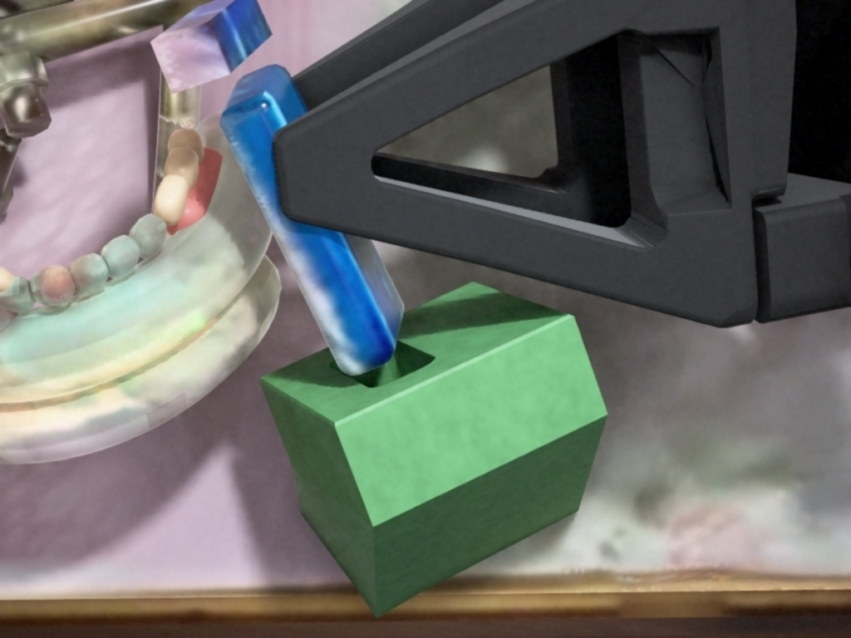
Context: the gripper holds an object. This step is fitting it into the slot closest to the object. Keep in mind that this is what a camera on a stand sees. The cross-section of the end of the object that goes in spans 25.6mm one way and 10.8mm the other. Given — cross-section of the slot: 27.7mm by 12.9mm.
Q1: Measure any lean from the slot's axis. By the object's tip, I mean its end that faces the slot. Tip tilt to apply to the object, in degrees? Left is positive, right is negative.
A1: +2°
